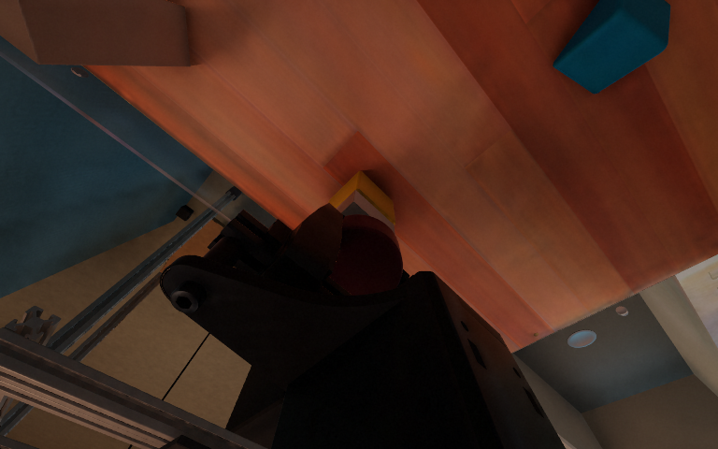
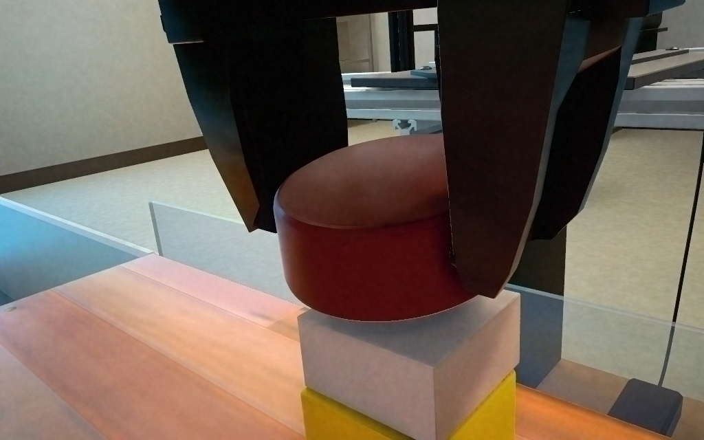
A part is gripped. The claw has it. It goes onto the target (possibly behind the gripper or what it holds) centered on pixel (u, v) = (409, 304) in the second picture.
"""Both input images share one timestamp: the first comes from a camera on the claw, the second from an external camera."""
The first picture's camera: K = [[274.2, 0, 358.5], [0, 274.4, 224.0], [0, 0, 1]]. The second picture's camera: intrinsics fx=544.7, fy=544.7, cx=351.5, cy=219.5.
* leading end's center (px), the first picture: (356, 254)
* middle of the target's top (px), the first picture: (354, 238)
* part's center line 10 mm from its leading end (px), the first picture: (357, 264)
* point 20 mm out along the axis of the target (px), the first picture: (351, 263)
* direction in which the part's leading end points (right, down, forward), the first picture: [-0.05, -0.35, 0.93]
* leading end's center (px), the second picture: (396, 255)
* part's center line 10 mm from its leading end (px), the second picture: (389, 205)
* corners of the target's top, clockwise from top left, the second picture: (294, 316), (393, 261), (522, 292), (433, 368)
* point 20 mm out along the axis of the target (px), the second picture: (404, 196)
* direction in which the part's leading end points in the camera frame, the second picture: [0.17, 0.88, 0.44]
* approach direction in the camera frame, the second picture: [0.08, 0.95, 0.30]
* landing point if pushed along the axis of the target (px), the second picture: (399, 297)
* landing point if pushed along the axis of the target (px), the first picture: (357, 244)
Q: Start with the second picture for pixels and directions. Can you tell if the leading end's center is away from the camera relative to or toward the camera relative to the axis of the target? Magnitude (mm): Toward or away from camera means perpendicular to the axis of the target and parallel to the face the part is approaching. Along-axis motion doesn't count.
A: 3 mm away
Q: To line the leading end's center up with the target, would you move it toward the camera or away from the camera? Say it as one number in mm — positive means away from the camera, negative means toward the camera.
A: -3
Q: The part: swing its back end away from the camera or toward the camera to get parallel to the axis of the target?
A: away
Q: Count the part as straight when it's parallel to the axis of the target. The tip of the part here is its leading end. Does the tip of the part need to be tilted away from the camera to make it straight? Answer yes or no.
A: no
